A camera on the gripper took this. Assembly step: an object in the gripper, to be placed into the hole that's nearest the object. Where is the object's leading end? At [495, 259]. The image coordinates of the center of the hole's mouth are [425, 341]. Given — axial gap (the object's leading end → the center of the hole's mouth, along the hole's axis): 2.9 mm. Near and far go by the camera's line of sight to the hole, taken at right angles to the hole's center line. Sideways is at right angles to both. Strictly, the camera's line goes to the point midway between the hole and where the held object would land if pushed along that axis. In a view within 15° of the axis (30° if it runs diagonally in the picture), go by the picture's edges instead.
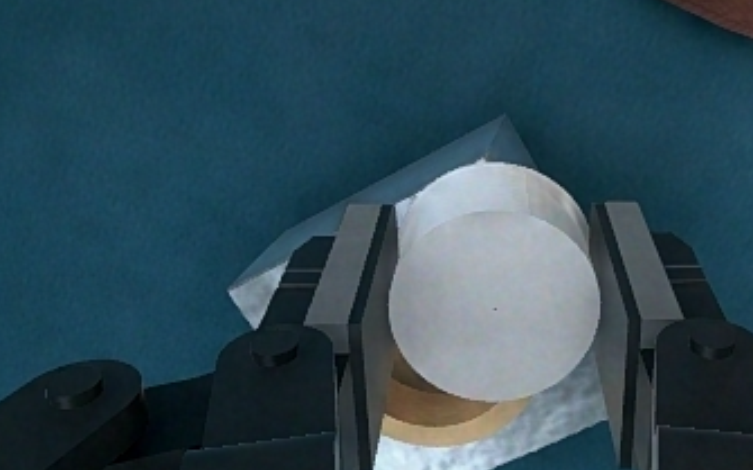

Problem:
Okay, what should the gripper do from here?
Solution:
Swing the object's rear end 7° to the left, pivoting on its leading end. Shift the object 6.0 mm to the left and 20.2 mm further from the camera. Then slide it straight in.
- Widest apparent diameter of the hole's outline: 194 px
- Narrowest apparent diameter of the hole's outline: 171 px
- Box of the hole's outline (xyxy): [330, 250, 521, 426]
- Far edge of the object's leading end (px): [462, 345]
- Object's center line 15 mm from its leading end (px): [495, 298]
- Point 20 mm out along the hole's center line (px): [399, 403]
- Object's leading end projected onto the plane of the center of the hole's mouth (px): [497, 252]
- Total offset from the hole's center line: 21.1 mm
